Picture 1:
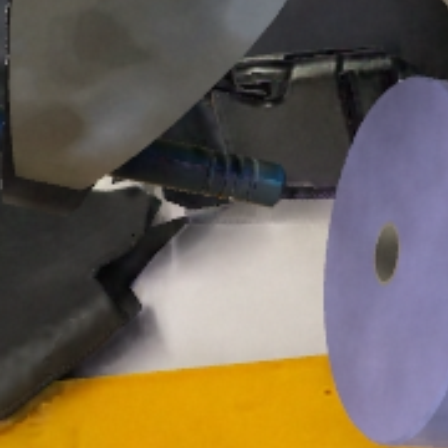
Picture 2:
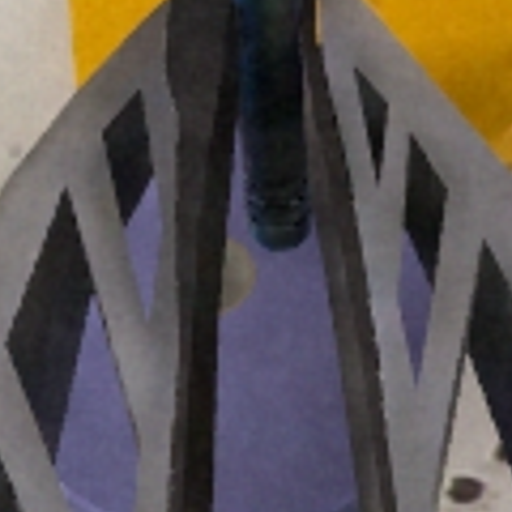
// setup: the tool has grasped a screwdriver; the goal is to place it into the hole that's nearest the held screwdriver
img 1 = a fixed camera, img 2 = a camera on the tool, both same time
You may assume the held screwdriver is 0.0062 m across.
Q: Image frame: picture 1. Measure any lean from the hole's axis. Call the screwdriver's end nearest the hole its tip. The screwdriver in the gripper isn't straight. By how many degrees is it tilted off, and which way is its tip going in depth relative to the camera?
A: 3.1°, tip away from the camera
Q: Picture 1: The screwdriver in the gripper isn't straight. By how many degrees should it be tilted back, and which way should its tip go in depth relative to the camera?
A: 3.1°, tip toward the camera
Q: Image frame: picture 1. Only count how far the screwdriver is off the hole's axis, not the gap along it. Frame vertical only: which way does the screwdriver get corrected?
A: Toward the bottom
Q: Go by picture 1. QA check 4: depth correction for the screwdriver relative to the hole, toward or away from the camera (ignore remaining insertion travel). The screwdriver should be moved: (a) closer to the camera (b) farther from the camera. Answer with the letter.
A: a
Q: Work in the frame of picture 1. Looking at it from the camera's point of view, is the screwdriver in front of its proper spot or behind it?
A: behind
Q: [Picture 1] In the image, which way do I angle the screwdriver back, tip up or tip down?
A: Tip up
